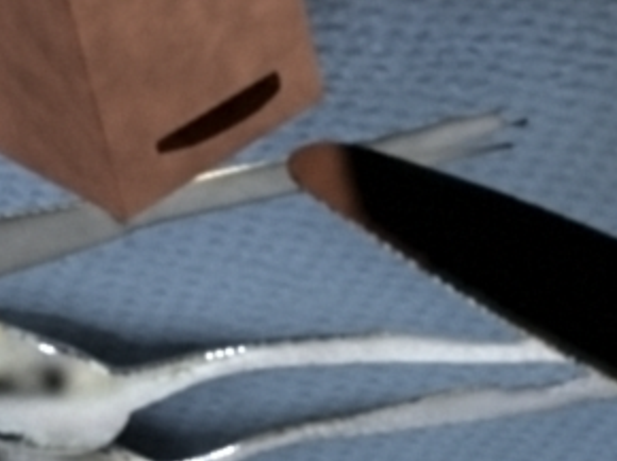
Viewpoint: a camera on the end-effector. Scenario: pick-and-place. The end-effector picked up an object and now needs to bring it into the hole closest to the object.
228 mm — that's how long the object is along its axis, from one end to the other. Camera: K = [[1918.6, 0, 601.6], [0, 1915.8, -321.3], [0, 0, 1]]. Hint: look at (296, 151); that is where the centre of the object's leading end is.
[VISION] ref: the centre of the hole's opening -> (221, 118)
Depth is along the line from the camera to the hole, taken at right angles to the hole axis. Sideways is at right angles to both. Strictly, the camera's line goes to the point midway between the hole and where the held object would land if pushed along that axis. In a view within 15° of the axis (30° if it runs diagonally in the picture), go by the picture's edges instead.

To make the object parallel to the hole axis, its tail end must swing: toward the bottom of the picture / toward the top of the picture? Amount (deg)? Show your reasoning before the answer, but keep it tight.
Leading end at (296, 151)
30 mm back along its center line: (459, 230)
If it were straight, that would be at (461, 224)
The difference has a component of 6.0 px toward the bottom of the picture
At about 9.22 px/mm, that's 6.0 / 9.22 = 0.7 mm
Its tail end leans asin(0.7 / 30) = 1° that way, so its leading end points toward the top of the picture
So: 1° up
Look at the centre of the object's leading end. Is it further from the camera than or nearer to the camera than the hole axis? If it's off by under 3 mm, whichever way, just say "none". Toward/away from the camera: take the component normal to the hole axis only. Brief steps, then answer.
Leading end at (296, 151), hole at (221, 118)
Gap along the axis ≈ 3.7 mm
Pushed straight in, it lands at (278, 143)
Its miss has a component of 62.3 px further from the camera
Scale that way ≈ 6.13 px/mm
Offset = 62.3 / 6.13 = 10.2 mm
So: Further
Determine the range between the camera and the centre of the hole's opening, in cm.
24.3 cm
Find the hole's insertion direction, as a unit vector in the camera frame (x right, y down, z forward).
[-0.73, -0.11, 0.68]
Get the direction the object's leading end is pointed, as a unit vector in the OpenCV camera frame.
[-0.72, -0.13, 0.68]
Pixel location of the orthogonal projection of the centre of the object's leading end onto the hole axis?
(239, 126)
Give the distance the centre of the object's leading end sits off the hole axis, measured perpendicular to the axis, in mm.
10.2
